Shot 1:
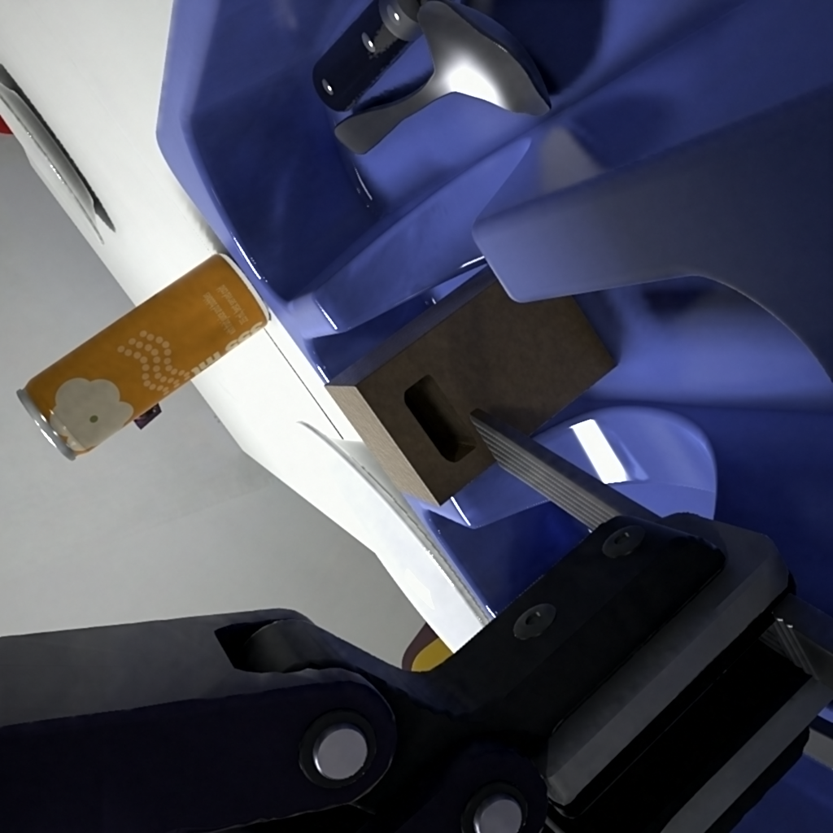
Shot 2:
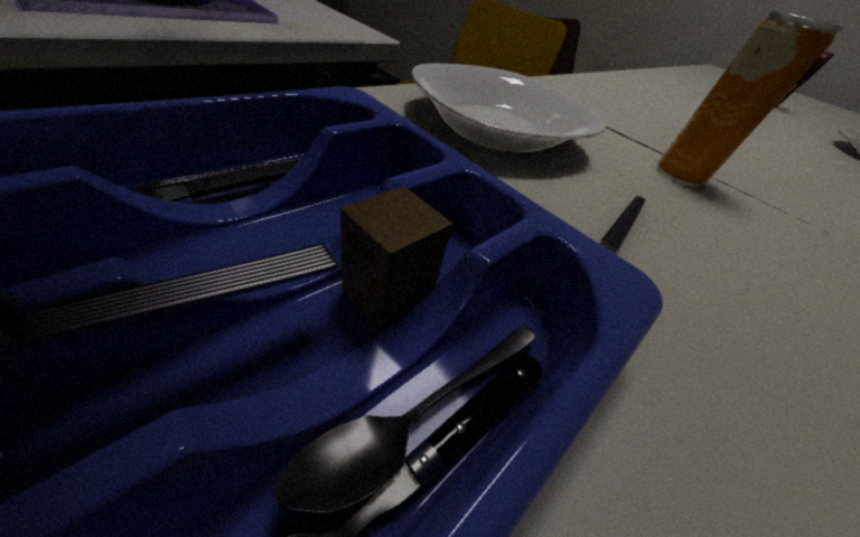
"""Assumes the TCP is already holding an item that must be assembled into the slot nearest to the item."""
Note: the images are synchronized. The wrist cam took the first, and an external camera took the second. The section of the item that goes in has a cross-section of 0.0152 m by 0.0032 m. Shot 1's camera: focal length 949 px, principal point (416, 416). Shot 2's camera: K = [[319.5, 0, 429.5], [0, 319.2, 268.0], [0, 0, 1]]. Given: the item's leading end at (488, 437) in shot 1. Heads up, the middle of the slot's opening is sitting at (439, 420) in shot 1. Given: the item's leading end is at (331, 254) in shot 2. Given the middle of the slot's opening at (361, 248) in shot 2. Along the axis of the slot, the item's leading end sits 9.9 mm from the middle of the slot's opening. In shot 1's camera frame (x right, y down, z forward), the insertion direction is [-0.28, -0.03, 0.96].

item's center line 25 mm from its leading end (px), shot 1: (527, 462)
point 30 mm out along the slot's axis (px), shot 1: (485, 426)
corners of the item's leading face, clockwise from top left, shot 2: (324, 241), (340, 263), (339, 268), (323, 246)
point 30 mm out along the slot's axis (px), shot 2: (295, 277)
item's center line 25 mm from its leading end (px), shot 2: (271, 269)
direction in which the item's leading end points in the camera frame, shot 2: [0.74, -0.26, 0.61]
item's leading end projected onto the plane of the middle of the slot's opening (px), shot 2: (351, 246)
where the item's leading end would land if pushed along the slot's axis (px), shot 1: (473, 435)

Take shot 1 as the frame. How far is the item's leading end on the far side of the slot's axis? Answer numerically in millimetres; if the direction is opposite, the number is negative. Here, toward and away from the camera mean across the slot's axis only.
8.5

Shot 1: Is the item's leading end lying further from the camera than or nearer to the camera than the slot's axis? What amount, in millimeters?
8.5 mm further

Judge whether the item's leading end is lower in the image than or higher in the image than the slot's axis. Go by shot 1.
lower

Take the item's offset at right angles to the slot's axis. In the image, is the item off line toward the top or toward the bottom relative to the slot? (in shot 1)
Toward the bottom

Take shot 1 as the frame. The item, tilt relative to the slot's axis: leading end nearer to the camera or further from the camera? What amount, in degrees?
1° further

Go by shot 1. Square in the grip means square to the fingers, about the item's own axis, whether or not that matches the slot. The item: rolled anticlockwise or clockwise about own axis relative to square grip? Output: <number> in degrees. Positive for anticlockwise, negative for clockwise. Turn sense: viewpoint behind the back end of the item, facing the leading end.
-1

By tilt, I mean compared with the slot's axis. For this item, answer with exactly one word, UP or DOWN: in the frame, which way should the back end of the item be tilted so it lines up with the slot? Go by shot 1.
UP

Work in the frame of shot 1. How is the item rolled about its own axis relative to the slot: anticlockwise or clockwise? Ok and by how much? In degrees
1° clockwise

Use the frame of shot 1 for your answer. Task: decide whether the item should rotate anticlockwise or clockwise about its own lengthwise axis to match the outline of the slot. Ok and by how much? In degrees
1° anticlockwise
